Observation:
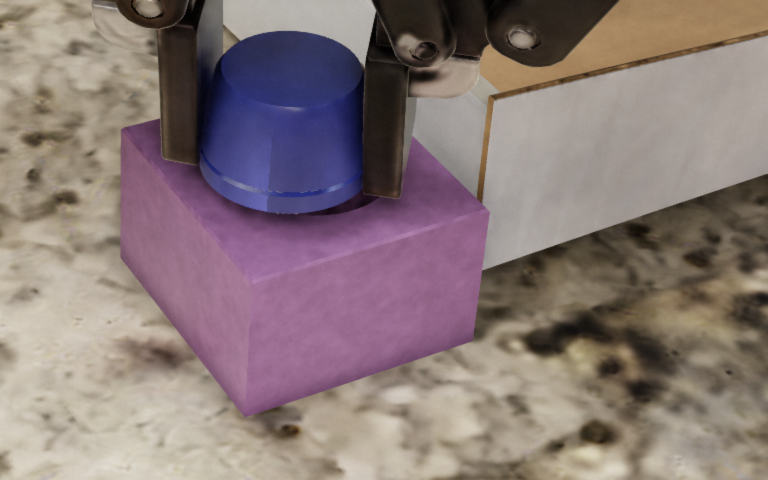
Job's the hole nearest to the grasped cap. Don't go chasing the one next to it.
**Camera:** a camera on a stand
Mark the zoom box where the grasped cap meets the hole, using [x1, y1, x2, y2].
[50, 0, 470, 420]
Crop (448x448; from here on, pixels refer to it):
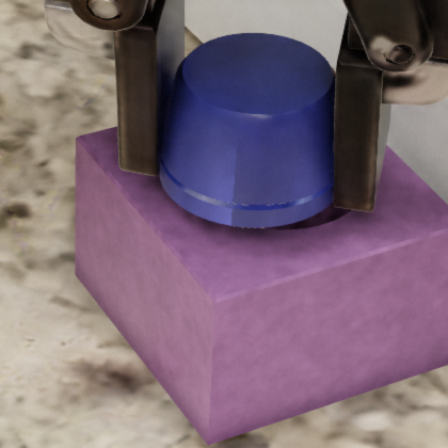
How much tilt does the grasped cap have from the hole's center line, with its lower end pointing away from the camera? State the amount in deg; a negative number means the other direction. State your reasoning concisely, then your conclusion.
If it were straight, the grasped cap would be seen about 55° from end-on
It's seen about 54° from end-on
Its top leans 55 - 54 = 1° towards the camera, so its lower end points away from the camera
=> +1
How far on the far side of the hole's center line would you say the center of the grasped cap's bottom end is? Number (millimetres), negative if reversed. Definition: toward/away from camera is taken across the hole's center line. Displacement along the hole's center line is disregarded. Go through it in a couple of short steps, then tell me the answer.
Lower end at [251, 177], hole at [276, 175]
Gap along the axis ≈ 7.6 mm
Pushed straight in, it lands at [249, 213]
Its miss has a component of 38.9 px towards the camera
Scale that way ≈ 3.29 px/mm
Offset = 38.9 / 3.29 = 11.8 mm
=> -11.8
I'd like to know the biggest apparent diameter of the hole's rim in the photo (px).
183 px
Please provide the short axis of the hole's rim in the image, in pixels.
104 px
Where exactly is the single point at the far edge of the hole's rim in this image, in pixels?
[279, 124]
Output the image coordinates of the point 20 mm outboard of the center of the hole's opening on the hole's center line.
[282, 81]
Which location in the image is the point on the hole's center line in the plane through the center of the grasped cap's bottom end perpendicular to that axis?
[278, 140]
